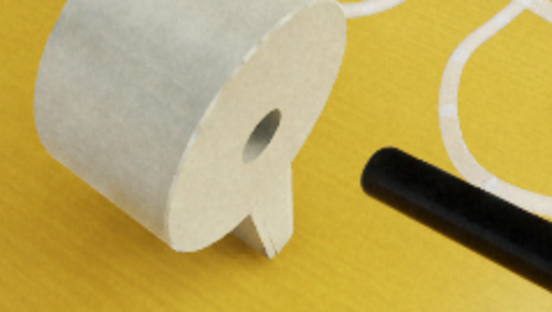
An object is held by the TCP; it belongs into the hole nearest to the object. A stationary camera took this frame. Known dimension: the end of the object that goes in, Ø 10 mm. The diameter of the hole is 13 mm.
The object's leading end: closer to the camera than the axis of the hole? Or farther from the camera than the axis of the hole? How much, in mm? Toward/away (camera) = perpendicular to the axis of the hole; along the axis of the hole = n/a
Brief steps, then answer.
Leading end at x=368, y=165, hole at x=261, y=136
Gap along the axis ≈ 22.6 mm
Pushed straight in, it lands at x=269, y=105
Its miss has a component of 10.2 px closer to the camera
Scale that way ≈ 1.66 px/mm
Offset = 10.2 / 1.66 = 6.1 mm
=> Closer, 6.1 mm
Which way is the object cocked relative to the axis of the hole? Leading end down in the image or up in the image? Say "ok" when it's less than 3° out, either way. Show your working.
Leading end at x=368, y=165
30 mm back along its center line: x=532, y=248
If it were straight, that would be at x=524, y=259
The difference has a component of 13.4 px up in the image
At about 6.35 px/mm, that's 13.4 / 6.35 = 2.1 mm
Its rear end leans asin(2.1 / 30) = 4° that way, so its leading end points down in the image
=> Down
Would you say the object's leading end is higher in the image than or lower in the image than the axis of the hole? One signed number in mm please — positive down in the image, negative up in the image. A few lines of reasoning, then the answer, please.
Leading end at x=368, y=165, hole at x=261, y=136
Gap along the axis ≈ 22.6 mm
Pushed straight in, it lands at x=269, y=105
Its miss has a component of 30.8 px up in the image
Scale that way ≈ 5.09 px/mm
Offset = 30.8 / 5.09 = 6.1 mm
=> -6.1
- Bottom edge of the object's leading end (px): x=355, y=187
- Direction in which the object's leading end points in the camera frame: [-0.72, -0.49, 0.48]
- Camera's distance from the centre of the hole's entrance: 14.3 cm
